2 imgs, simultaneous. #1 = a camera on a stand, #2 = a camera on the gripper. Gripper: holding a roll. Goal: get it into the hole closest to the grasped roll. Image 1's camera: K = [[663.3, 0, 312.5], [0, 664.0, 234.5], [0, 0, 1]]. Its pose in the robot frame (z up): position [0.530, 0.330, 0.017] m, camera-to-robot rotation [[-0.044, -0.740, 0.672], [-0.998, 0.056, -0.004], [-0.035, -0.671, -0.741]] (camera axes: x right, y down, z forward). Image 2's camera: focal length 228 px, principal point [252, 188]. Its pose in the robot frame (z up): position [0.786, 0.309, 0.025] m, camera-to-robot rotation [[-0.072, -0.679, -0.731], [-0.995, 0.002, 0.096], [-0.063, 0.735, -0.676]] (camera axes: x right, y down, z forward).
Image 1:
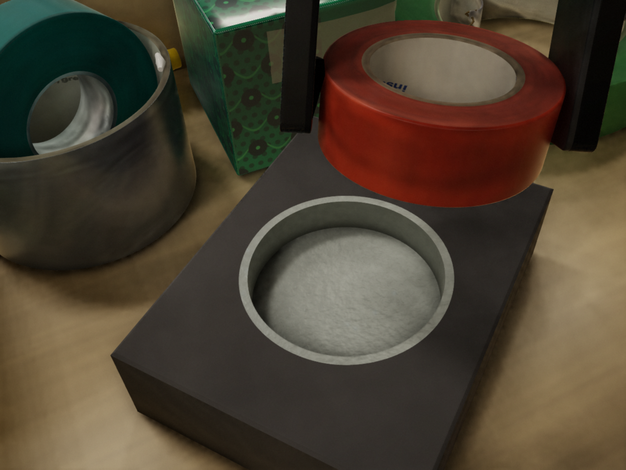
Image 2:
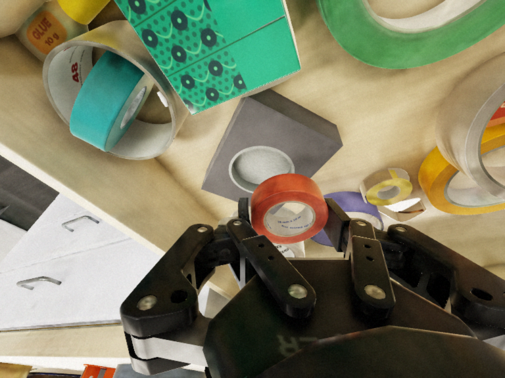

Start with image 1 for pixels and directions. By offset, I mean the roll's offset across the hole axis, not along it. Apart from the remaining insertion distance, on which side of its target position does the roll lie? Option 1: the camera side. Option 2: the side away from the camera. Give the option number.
2
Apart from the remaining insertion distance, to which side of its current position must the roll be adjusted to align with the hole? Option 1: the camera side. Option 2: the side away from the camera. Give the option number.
1
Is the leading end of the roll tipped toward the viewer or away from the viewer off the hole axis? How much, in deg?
toward, 9.0°
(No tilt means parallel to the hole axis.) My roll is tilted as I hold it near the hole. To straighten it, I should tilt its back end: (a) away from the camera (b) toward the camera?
b
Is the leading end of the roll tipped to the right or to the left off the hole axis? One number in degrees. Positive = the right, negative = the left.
-3.6
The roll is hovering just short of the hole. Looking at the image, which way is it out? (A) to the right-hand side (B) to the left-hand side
A
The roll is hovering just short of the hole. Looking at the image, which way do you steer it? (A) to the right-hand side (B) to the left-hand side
B
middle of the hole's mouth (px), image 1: [345, 271]
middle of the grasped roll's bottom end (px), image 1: [429, 141]
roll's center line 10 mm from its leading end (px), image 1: [436, 103]
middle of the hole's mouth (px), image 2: [261, 172]
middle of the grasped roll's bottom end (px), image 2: [285, 201]
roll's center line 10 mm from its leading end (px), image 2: [287, 211]
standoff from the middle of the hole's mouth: 39.4 mm
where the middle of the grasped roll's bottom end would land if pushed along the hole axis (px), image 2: [284, 167]
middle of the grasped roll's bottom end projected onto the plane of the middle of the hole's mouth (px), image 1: [415, 249]
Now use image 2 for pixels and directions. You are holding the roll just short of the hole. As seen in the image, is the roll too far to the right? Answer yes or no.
Yes
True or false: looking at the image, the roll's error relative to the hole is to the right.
True
